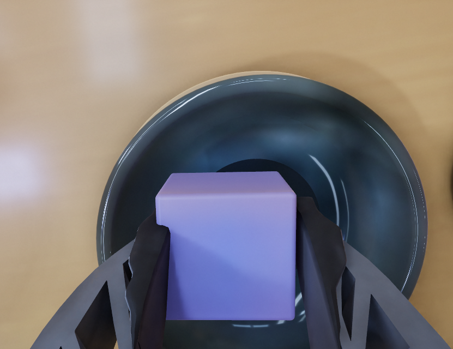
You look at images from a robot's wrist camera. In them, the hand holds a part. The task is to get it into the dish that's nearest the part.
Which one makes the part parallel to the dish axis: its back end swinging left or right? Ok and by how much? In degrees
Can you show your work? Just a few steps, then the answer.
Leading end at [225, 222]
20 mm back along its center line: [225, 246]
If it were straight, that would be at [227, 250]
The difference has a component of 0.9 px left
At about 4.3 px/mm, that's 0.9 / 4.3 = 0.2 mm
Its back end leans asin(0.2 / 20) = 1° that way, so its leading end points right
=> right, 1°

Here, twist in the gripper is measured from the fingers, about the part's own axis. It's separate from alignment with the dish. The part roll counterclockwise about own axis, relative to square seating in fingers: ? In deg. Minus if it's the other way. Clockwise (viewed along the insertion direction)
0

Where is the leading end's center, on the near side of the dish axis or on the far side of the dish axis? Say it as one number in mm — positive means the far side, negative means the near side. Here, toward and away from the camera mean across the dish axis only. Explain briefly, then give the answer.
Leading end at [225, 222], dish at [261, 246]
Gap along the axis ≈ 0.8 mm
Pushed straight in, it lands at [225, 221]
Its miss has a component of 31.1 px to the near side
Scale that way ≈ 3.36 px/mm
Offset = 31.1 / 3.36 = 9.3 mm
=> -9.3

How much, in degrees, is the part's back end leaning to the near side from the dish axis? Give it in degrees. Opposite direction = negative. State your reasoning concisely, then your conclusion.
If it were straight, the part would be seen about 19° from end-on
It's seen about 16° from end-on
Its back end leans 19 - 16 = 3° to the near side, so its leading end points to the far side
=> +3

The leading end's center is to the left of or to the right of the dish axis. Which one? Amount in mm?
left, 8.7 mm

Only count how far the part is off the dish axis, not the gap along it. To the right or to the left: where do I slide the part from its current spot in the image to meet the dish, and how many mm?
To the right, 8.7 mm
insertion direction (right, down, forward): [0.04, -0.21, 0.98]
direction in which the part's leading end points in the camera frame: [0.06, -0.17, 0.98]
